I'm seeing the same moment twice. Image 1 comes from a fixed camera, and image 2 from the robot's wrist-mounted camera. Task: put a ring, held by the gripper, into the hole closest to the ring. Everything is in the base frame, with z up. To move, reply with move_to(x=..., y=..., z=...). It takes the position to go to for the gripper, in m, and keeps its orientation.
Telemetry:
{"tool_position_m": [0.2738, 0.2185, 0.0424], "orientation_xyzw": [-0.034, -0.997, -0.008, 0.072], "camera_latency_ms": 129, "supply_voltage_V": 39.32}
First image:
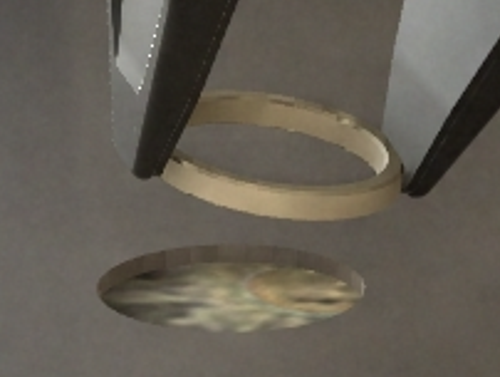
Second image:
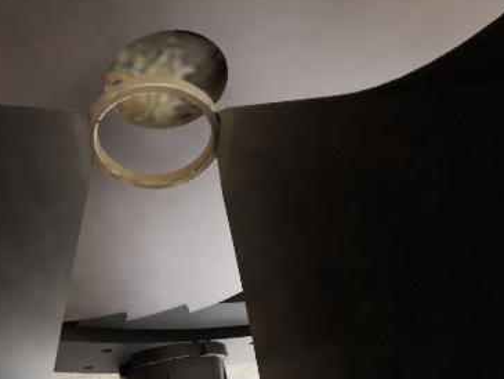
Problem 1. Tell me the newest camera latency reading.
129 ms
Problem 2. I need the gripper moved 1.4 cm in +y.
move_to(x=0.2738, y=0.2325, z=0.0424)
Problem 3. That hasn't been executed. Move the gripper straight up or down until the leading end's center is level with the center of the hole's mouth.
move_to(x=0.2738, y=0.2185, z=0.0296)
